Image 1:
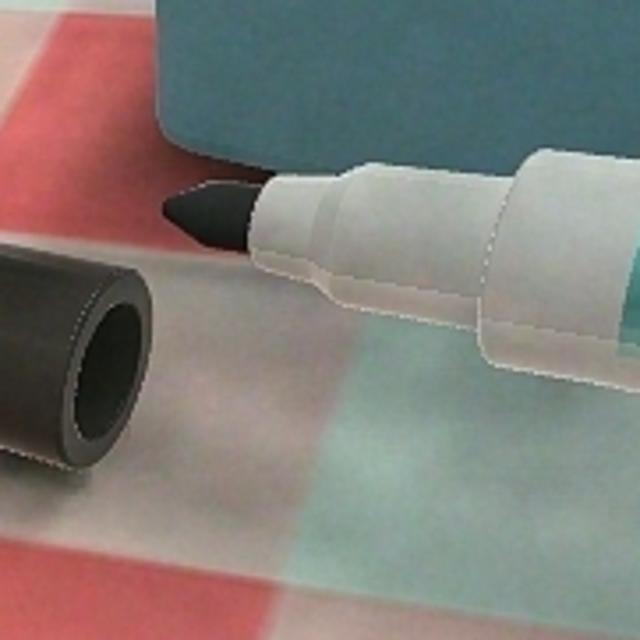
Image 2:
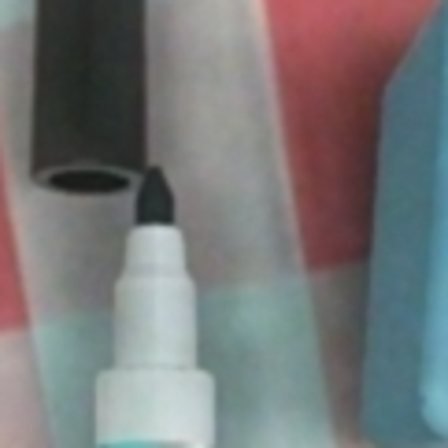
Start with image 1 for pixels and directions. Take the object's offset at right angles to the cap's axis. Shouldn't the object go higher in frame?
No

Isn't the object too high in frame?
Yes

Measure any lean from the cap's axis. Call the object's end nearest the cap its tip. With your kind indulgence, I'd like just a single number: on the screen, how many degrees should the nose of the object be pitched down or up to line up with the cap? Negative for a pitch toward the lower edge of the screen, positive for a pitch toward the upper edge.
+3°
